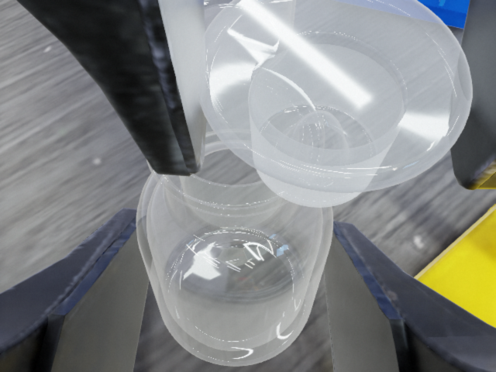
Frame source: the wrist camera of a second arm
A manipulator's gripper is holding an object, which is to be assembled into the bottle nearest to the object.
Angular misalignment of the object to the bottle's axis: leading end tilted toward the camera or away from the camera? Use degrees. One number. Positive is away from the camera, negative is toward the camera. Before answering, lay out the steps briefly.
If it were straight, the object would be seen about 36° from end-on
It's seen about 35° from end-on
Its back end leans 36 - 35 = 1° toward the camera, so its leading end points away from the camera
So: 1
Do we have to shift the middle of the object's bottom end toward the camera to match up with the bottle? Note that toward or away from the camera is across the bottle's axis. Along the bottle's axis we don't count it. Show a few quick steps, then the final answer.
Leading end at (314, 153), bottle at (233, 128)
Gap along the axis ≈ 1.7 mm
Pushed straight in, it lands at (313, 158)
Its miss has a component of 23.9 px toward the camera
Scale that way ≈ 4.57 px/mm
Offset = 23.9 / 4.57 = 5.2 mm
So: no
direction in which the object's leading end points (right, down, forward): [-0.02, 0.51, 0.86]
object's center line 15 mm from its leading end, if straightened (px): (325, 95)
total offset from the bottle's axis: 15.4 mm
